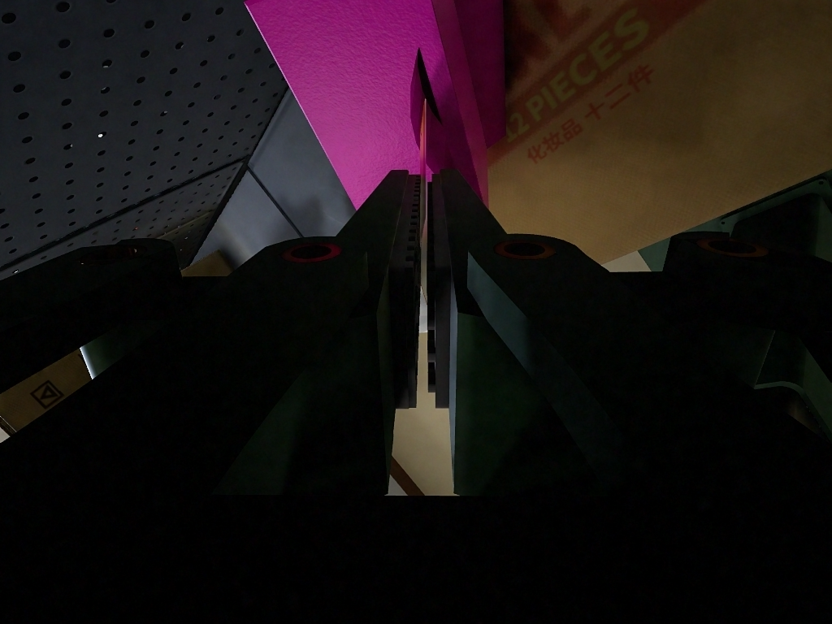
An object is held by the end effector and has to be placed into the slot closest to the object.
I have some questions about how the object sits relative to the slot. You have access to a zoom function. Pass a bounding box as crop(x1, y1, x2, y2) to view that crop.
crop(200, 10, 570, 380)
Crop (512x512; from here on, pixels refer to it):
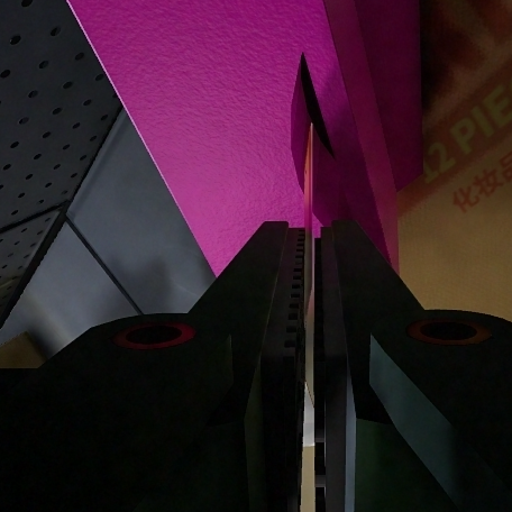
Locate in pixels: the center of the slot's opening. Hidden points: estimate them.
(319, 179)
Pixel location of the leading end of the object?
(328, 231)
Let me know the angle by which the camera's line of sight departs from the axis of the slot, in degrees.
34.0°
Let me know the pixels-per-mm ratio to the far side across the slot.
4.0
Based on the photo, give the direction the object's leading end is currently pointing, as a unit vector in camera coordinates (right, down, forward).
[0.01, -0.77, 0.63]
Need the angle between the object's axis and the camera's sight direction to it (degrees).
34.5°
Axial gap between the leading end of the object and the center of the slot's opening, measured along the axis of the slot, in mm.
6.1 mm
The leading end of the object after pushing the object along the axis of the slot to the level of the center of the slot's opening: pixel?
(330, 214)
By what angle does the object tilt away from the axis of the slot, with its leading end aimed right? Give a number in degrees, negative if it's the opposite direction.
-3.0
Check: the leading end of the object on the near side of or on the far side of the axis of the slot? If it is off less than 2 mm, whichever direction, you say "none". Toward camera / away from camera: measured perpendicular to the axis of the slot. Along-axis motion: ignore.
Far side
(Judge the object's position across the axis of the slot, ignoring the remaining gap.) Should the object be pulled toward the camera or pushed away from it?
pulled
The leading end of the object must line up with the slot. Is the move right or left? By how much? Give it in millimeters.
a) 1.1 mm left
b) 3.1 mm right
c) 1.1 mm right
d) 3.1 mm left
d
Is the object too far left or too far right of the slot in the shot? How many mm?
Right, 3.1 mm
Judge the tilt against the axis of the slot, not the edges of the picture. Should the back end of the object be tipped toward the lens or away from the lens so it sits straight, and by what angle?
Away from the lens, 3.8°
